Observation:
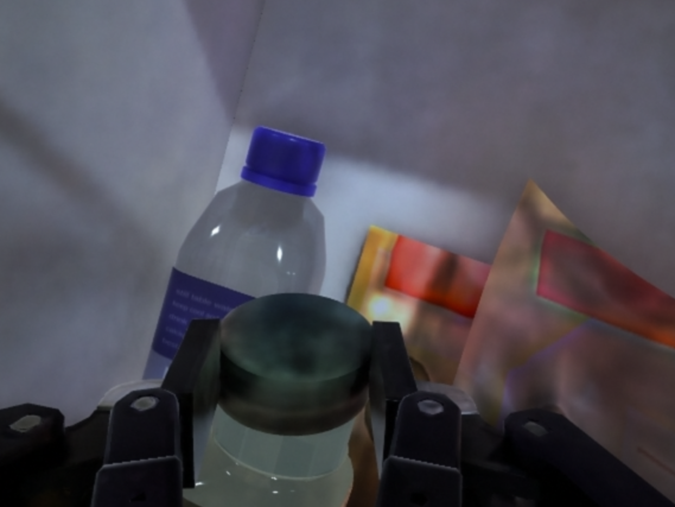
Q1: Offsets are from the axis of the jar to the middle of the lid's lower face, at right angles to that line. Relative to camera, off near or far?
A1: Near
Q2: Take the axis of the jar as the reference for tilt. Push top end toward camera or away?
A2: away
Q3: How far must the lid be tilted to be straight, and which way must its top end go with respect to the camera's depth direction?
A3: 12.7 degrees, top end away from the camera
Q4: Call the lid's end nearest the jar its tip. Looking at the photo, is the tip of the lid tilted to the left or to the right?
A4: To the right.
